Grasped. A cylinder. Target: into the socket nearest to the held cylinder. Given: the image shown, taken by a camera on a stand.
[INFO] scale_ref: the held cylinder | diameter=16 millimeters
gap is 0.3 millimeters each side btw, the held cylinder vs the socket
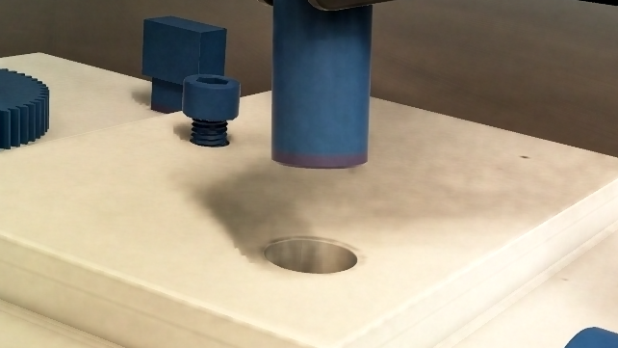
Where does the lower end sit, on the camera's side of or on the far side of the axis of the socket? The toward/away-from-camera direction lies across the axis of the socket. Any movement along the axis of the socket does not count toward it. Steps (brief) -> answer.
Lower end at (319, 162), socket at (311, 255)
Gap along the axis ≈ 21.4 mm
Pushed straight in, it lands at (308, 280)
Its miss has a component of 25.6 px towards the camera
Scale that way ≈ 2.09 px/mm
Offset = 25.6 / 2.09 = 12.2 mm
=> camera's side
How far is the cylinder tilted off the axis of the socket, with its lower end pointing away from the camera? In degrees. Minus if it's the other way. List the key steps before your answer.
If it were straight, the cylinder would be seen about 73° from end-on
It's seen about 82° from end-on
Its rear end leans 82 - 73 = 9° away from the camera, so its lower end points towards the camera
=> -9
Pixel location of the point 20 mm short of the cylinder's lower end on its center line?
(322, 40)
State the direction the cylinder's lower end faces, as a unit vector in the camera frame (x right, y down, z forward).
[-0.05, 0.98, 0.19]
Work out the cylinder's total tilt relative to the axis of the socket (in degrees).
9°
